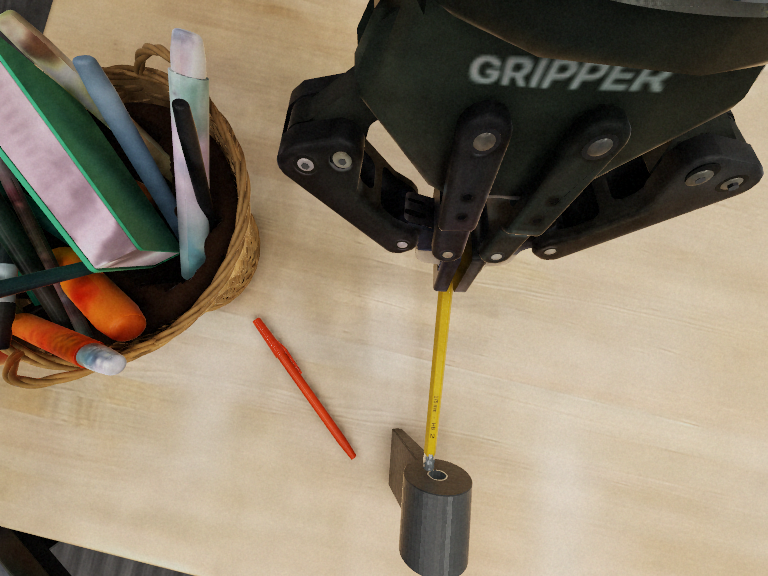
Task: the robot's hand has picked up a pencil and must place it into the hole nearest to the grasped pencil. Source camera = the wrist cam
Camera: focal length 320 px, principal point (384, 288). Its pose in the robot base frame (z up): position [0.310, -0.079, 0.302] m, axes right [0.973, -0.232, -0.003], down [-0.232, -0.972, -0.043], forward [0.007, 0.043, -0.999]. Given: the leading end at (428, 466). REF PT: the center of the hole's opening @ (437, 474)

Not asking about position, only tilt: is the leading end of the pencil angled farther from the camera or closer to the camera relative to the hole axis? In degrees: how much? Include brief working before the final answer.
If it were straight, the pencil would be seen about 64° from end-on
It's seen about 43° from end-on
Its back end leans 64 - 43 = 21° closer to the camera, so its leading end points farther from the camera
=> 21 degrees farther
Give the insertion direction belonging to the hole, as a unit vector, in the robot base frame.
[-0.30, -0.95, 0.00]
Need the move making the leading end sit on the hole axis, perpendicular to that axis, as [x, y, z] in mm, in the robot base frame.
[5.9, -1.8, 0.9]
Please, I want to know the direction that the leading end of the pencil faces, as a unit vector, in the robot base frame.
[-0.25, -0.90, -0.36]
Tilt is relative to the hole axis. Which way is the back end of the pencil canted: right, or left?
It's canted right.
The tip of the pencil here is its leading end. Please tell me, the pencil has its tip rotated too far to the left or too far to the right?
Too far to the left.
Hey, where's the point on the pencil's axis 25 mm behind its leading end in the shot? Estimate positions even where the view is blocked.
(431, 436)
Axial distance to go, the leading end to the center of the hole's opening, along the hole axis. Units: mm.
4.7 mm
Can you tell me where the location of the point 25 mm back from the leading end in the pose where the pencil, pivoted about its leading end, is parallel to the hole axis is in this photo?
(430, 428)
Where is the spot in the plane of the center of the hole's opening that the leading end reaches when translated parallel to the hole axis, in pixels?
(428, 473)
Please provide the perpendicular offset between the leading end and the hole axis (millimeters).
6.2
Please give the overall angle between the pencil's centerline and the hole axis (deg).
21
